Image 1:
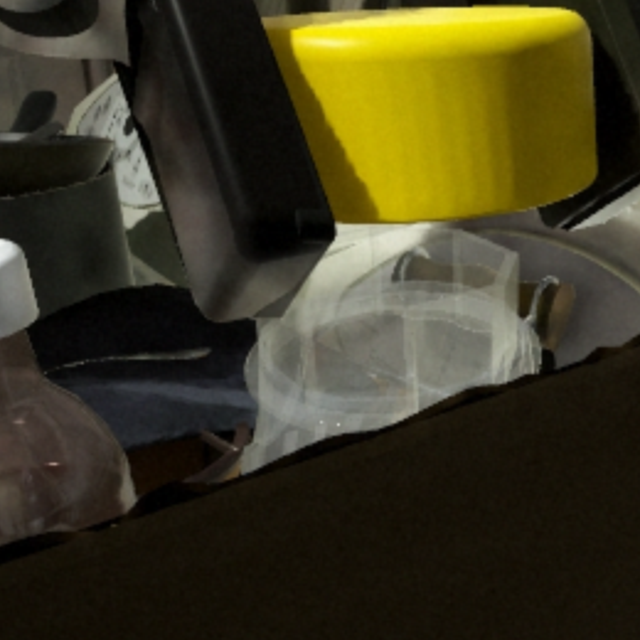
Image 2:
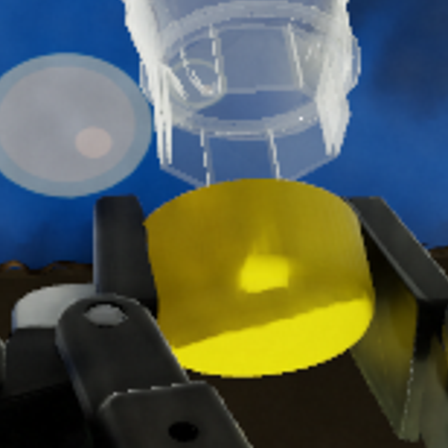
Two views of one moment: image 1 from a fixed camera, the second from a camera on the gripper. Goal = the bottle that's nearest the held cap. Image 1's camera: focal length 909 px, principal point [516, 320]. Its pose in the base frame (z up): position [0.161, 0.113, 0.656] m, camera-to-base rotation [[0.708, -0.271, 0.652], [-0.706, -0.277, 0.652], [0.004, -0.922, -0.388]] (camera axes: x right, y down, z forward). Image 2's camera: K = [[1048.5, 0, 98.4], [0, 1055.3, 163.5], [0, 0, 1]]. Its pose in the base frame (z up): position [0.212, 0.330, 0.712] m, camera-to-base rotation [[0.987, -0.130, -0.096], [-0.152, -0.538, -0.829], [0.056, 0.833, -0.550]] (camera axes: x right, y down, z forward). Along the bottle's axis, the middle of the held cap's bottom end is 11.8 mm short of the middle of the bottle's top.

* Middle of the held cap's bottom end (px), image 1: [417, 181]
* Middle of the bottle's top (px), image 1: [389, 262]
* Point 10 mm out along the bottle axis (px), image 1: [385, 176]
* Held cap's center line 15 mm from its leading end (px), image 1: [404, 24]
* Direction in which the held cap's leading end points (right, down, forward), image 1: [0.04, 0.93, 0.35]
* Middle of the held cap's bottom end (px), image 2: [245, 240]
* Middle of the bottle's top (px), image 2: [253, 142]
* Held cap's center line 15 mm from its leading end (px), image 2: [258, 327]
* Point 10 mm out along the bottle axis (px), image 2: [262, 197]
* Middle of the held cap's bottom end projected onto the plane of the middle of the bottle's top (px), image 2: [235, 177]
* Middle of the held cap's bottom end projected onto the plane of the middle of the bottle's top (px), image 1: [421, 290]
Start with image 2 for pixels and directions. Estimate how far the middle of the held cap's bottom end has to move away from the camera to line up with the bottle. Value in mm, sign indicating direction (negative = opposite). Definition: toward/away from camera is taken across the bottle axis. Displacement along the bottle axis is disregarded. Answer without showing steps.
-9.3
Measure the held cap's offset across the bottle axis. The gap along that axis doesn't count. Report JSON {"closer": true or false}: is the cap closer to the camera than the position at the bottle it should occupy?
{"closer": false}
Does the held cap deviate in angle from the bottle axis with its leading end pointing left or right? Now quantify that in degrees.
0°
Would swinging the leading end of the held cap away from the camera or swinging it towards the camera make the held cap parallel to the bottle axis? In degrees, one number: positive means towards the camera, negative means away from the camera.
3
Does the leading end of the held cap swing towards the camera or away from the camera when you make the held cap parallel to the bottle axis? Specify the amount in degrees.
Towards, 3°
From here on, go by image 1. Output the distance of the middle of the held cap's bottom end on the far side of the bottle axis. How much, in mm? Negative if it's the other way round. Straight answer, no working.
-9.4
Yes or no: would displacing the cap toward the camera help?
No
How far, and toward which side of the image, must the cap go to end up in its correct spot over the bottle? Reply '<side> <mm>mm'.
left 3.3mm
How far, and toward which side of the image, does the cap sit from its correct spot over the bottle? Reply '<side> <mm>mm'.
right 3.3mm
